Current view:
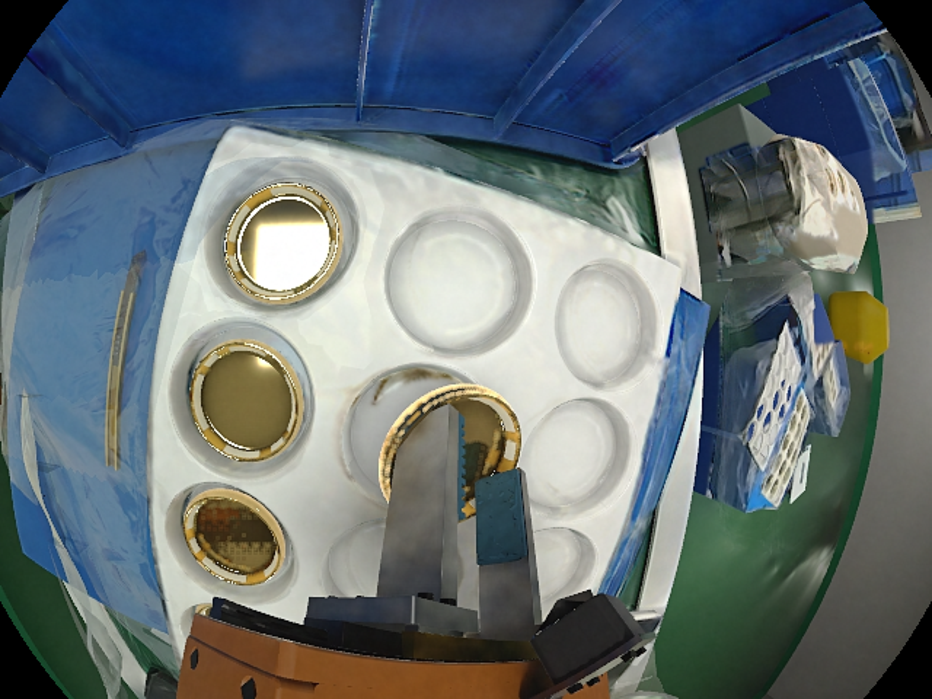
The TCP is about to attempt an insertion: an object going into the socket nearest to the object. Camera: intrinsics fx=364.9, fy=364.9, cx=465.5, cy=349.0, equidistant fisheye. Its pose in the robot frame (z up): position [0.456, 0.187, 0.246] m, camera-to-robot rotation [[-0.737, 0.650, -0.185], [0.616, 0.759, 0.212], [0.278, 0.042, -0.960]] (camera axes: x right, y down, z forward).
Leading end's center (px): [448, 454]
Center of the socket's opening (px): [423, 441]
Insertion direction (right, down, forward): [-0.28, -0.04, 0.96]
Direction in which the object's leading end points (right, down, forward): [-0.52, -0.22, 0.82]
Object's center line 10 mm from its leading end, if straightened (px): [454, 461]
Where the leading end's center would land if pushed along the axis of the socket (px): [433, 433]

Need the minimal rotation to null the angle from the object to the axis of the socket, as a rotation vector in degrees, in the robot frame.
[18, 5, 0]

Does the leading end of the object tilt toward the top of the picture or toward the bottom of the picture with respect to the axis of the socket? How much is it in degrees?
Up, 11°

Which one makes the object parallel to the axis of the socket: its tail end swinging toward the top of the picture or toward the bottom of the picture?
Up

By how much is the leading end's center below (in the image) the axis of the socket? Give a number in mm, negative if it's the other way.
-4.1

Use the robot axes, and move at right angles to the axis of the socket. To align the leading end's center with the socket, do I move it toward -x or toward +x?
+x

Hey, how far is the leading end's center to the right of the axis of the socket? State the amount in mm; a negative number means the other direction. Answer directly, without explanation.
5.6
